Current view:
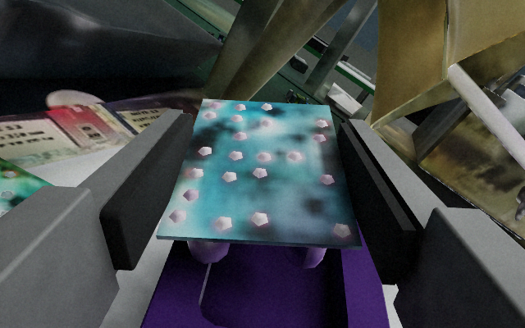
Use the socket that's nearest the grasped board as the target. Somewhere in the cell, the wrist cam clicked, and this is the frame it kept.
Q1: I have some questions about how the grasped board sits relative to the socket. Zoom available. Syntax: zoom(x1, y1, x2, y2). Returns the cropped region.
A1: zoom(100, 38, 390, 328)
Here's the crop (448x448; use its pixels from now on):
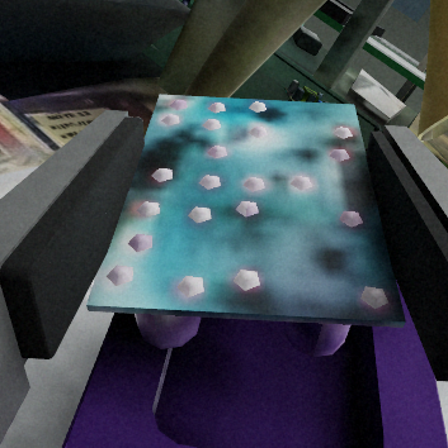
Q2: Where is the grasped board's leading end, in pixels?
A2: (248, 242)
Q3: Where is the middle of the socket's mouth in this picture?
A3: (279, 312)
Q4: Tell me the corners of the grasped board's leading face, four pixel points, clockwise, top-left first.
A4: (181, 161), (326, 170), (347, 364), (132, 349)
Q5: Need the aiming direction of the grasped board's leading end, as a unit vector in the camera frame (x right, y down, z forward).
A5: [-0.04, 0.72, 0.70]
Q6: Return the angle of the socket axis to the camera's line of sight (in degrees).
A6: 34 degrees
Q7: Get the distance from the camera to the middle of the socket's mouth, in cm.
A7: 8.5 cm
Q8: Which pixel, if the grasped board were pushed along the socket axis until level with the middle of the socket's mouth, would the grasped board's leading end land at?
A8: (245, 252)
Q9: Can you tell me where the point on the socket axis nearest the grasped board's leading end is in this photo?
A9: (283, 303)
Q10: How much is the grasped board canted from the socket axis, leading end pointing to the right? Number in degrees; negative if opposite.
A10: 8
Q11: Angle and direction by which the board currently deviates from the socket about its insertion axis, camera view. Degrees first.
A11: 4° counterclockwise
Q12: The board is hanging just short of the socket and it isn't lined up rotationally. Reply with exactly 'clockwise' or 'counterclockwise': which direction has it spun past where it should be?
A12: counterclockwise
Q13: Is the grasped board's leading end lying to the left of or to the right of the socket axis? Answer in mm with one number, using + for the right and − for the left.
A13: -10.2
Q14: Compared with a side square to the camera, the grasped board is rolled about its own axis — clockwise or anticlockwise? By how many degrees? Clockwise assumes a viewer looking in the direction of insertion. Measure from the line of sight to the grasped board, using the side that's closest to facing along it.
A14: clockwise, 1 degree
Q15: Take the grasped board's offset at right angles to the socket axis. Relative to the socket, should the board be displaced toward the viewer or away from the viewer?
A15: Toward the viewer
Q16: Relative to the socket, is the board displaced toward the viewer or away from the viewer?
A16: Away from the viewer
